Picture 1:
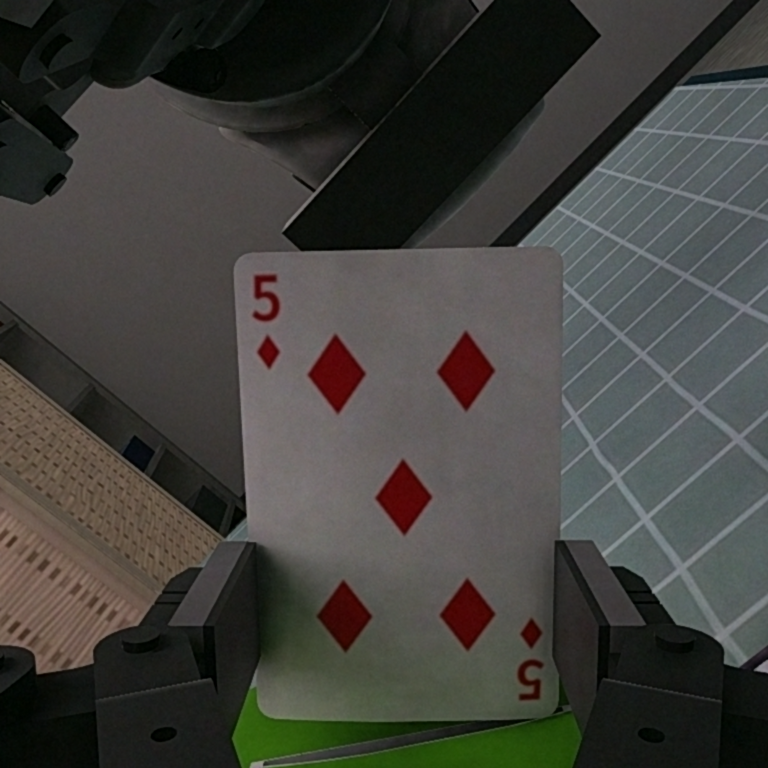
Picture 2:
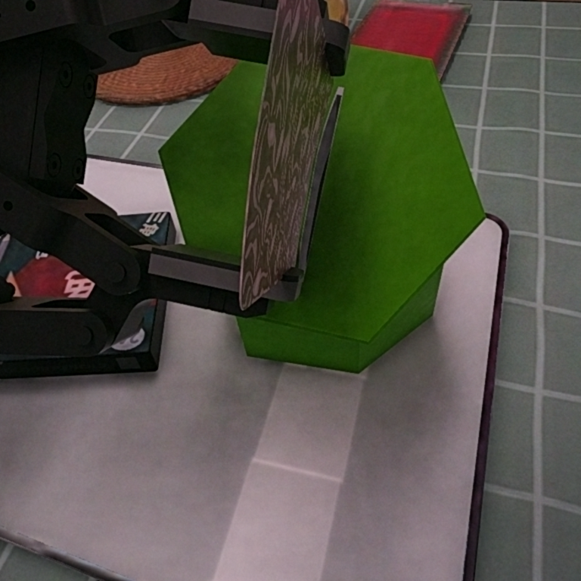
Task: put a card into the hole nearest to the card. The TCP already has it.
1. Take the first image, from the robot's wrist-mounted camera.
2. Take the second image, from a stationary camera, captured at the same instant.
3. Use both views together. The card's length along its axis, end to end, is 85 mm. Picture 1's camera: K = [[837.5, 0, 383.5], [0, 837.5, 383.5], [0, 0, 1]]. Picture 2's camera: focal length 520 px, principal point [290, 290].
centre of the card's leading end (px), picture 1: [407, 719]
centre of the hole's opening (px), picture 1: [411, 739]
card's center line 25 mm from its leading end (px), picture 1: [404, 591]
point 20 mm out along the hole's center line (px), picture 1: [390, 641]
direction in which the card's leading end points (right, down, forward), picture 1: [0.02, 0.99, 0.17]
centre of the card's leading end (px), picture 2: [311, 177]
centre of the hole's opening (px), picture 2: [317, 182]
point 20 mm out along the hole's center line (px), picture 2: [315, 163]
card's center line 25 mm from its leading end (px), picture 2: [303, 168]
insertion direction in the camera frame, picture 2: [0.08, 0.06, 1.00]
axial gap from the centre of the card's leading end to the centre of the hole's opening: 5.2 mm
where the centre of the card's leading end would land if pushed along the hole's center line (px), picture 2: [312, 182]
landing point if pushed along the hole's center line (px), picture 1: [412, 744]

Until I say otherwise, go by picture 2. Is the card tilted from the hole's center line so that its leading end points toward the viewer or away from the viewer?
away

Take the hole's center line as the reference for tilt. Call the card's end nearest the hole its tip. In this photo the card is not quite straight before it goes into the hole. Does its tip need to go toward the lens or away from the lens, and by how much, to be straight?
Toward the lens, 10°

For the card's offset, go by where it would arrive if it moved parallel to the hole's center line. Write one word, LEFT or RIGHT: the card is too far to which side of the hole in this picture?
LEFT

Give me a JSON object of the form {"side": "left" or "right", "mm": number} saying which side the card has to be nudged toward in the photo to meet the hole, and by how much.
{"side": "right", "mm": 1.6}

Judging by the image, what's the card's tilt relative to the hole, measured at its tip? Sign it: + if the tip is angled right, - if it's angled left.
4°

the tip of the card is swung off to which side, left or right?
right
